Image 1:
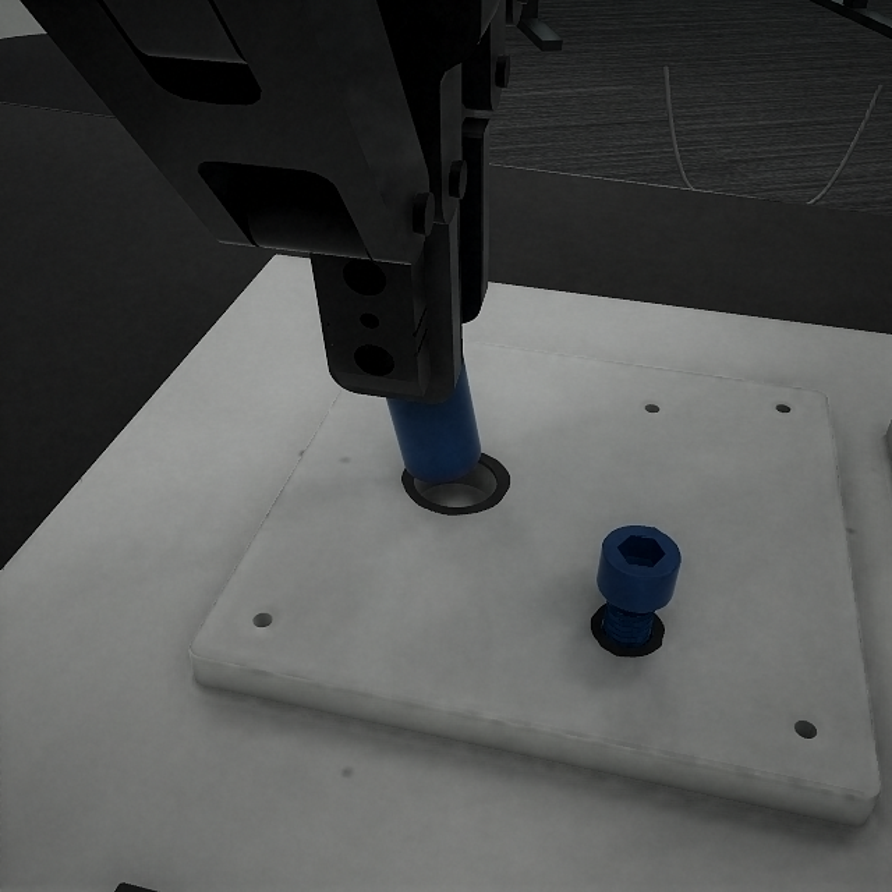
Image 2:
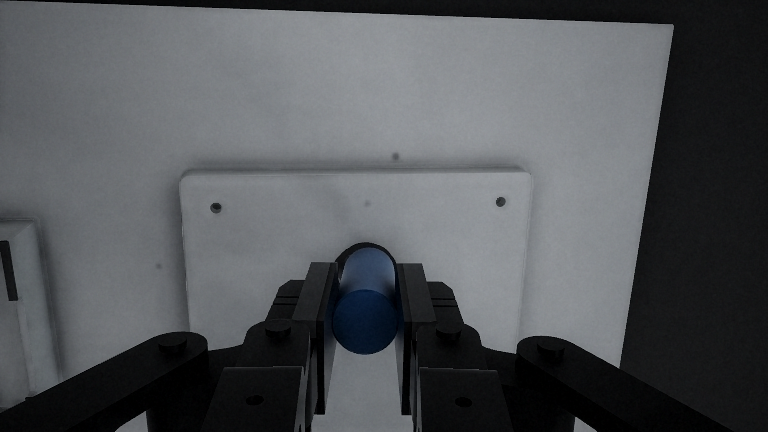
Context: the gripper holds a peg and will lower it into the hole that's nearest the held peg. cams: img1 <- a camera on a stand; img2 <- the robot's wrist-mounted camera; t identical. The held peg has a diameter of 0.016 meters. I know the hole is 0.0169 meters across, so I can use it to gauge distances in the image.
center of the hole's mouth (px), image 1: (455, 479)
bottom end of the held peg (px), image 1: (442, 455)
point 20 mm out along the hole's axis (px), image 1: (458, 399)
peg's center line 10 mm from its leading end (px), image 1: (434, 420)
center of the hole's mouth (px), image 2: (364, 274)
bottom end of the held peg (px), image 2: (369, 271)
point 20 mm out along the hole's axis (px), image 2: (374, 300)
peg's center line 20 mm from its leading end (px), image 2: (367, 288)
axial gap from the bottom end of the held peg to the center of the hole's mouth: 5 mm
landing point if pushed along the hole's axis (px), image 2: (366, 265)
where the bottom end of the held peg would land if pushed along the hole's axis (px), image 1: (442, 475)
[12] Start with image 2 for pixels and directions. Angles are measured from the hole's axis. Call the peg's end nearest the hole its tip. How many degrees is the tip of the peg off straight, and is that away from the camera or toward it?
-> 11°, away from the camera
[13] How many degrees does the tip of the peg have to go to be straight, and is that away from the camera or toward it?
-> 11°, toward the camera
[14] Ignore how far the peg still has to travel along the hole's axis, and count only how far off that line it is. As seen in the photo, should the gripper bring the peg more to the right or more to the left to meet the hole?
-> It should bring it more to the left.
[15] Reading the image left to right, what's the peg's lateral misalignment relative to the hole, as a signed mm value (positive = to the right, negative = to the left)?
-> +2 mm
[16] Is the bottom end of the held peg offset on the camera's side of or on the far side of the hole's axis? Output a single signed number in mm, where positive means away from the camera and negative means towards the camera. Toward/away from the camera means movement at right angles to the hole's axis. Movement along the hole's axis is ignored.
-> -3
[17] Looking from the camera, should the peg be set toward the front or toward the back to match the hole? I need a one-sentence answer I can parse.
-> It should be set toward the back.
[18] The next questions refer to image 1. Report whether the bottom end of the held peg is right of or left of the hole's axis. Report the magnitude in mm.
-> 3 mm left
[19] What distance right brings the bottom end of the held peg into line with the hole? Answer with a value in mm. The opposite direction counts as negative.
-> 3
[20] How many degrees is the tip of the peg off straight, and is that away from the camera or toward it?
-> 8°, away from the camera
